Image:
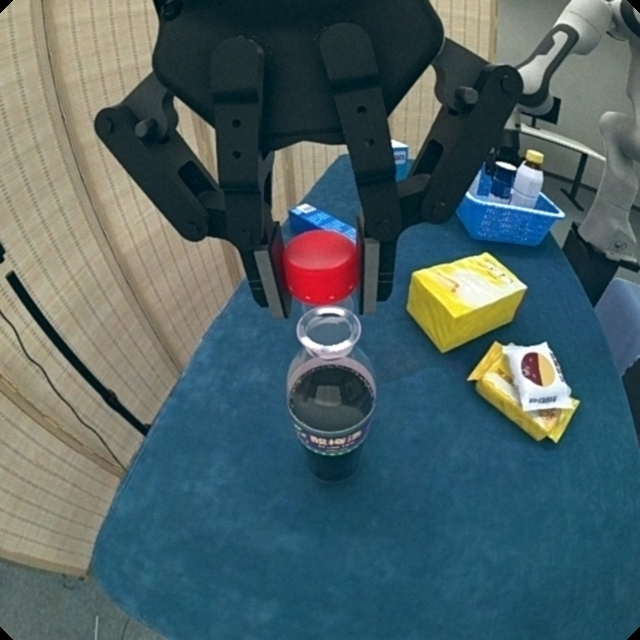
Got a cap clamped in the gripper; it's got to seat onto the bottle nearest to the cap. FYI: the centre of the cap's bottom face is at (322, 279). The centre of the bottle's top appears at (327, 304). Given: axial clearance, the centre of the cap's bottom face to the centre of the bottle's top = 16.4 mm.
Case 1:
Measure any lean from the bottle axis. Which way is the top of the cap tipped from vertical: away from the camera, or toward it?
toward
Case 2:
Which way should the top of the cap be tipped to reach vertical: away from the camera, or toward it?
away
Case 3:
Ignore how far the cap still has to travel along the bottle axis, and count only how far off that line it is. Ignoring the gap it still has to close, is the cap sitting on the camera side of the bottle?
Yes
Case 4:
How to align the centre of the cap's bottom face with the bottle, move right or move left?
Right
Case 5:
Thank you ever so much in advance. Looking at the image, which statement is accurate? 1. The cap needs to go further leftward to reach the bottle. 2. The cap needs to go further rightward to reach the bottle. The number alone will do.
2
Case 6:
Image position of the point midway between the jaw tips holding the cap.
(322, 292)
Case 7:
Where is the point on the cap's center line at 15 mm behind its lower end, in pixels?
(319, 252)
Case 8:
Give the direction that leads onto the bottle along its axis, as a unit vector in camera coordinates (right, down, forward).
[0.05, 0.69, 0.72]
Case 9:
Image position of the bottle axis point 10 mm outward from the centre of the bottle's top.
(327, 288)
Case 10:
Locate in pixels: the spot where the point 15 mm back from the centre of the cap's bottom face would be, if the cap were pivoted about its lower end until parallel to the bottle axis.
(320, 250)
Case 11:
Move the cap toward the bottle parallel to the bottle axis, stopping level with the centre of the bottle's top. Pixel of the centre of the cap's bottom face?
(323, 306)
